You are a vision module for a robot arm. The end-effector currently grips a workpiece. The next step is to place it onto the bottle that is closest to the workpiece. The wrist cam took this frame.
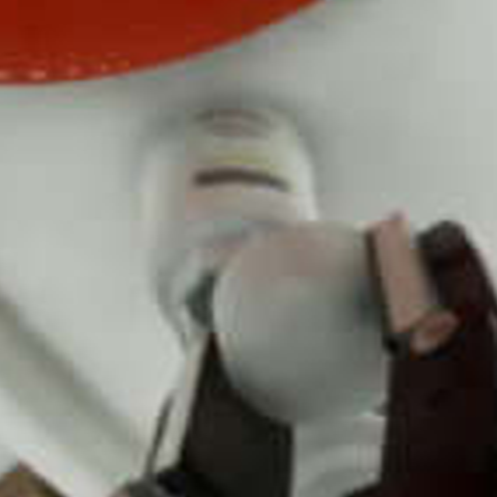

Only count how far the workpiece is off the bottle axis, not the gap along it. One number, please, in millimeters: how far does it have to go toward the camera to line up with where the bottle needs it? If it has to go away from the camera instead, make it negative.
-8 mm
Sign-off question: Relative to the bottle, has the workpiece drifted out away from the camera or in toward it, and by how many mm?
In toward the camera, 8 mm
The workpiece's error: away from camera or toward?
Toward the camera.
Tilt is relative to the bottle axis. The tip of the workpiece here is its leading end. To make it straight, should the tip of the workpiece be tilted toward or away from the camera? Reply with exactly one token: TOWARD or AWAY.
AWAY
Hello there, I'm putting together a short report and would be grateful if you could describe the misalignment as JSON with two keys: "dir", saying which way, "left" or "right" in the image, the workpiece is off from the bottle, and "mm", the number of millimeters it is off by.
{"dir": "right", "mm": 12}
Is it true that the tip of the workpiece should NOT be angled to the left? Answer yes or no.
no
